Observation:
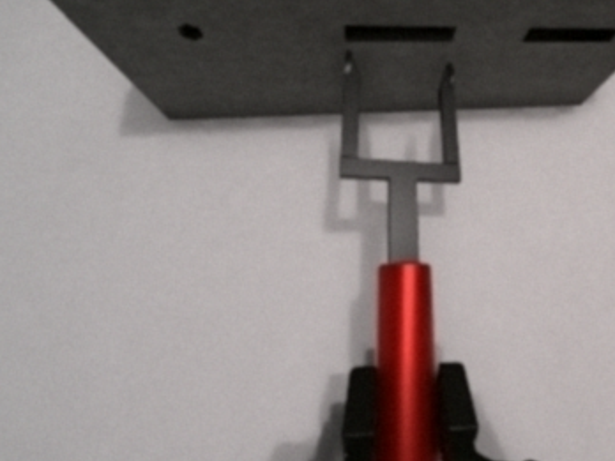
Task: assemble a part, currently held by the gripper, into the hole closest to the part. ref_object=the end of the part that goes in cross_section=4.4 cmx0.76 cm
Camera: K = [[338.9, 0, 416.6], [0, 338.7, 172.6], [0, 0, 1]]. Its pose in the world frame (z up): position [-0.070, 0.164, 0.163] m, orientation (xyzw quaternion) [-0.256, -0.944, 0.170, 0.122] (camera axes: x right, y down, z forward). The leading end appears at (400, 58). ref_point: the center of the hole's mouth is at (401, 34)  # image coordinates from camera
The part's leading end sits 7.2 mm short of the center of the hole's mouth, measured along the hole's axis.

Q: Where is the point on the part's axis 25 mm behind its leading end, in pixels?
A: (401, 111)
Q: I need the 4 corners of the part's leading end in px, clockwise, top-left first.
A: (345, 47), (452, 62), (449, 68), (345, 55)
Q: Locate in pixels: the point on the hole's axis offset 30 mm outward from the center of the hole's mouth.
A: (410, 96)
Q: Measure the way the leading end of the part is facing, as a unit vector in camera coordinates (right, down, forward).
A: [-0.03, -0.94, 0.35]
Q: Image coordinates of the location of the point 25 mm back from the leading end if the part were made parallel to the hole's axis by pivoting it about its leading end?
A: (407, 110)
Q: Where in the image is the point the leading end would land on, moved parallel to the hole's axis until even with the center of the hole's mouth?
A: (398, 44)
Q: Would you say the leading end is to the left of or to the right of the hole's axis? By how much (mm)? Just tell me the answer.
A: 1.9 mm left
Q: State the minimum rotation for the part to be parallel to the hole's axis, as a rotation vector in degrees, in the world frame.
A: [2, -1, 6]
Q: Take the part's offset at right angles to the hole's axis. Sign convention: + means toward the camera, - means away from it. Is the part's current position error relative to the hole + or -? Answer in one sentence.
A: The error is -.
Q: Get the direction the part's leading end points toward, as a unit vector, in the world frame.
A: [-0.50, -0.87, 0.04]
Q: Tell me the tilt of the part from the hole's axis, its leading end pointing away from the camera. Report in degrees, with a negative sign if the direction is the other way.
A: -1
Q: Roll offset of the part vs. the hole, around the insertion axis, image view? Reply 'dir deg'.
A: cw 5
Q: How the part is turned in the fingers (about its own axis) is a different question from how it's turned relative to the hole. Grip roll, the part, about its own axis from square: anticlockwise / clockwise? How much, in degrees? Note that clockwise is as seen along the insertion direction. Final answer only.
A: 8° clockwise
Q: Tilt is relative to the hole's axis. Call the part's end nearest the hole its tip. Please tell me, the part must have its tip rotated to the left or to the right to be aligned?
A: To the left.
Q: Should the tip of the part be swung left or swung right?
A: It should be swung left.
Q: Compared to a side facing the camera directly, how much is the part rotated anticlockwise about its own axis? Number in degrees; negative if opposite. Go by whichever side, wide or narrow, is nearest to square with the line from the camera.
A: -11
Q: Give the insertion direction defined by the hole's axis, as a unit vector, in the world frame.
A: [-0.41, -0.91, 0.00]
